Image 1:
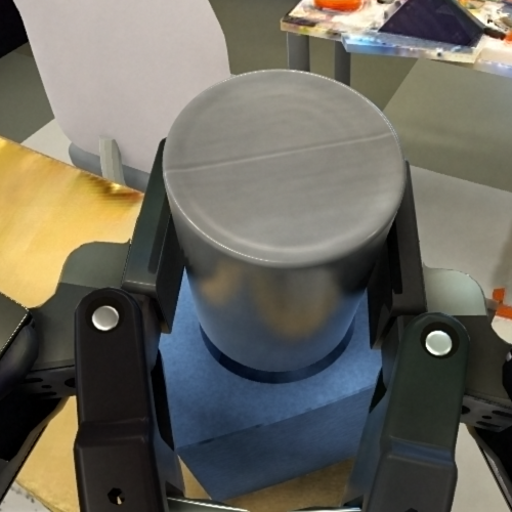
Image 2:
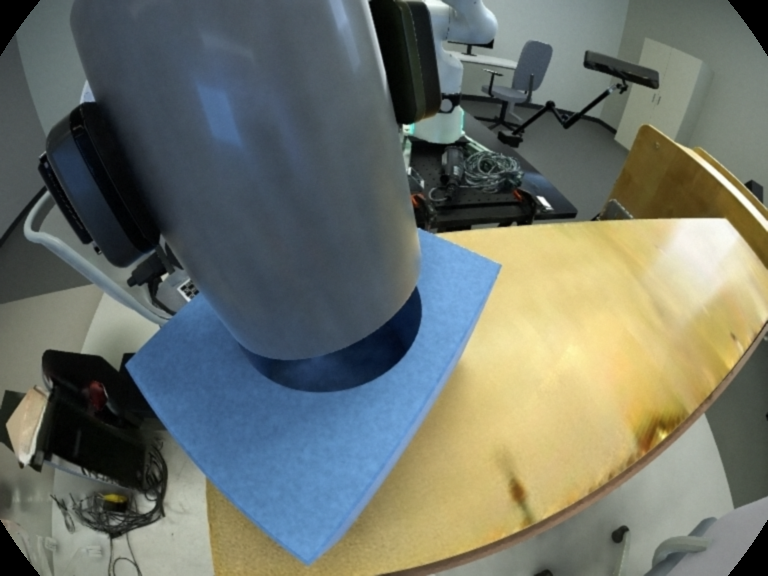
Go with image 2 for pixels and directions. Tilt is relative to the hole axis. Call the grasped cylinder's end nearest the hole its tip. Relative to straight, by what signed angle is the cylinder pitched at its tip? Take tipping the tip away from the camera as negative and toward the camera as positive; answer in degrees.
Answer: +10.3°
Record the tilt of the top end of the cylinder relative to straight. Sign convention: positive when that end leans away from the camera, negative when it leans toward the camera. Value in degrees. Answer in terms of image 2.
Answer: 10.3°
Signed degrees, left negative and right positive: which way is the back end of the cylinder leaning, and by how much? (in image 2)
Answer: -11.2°
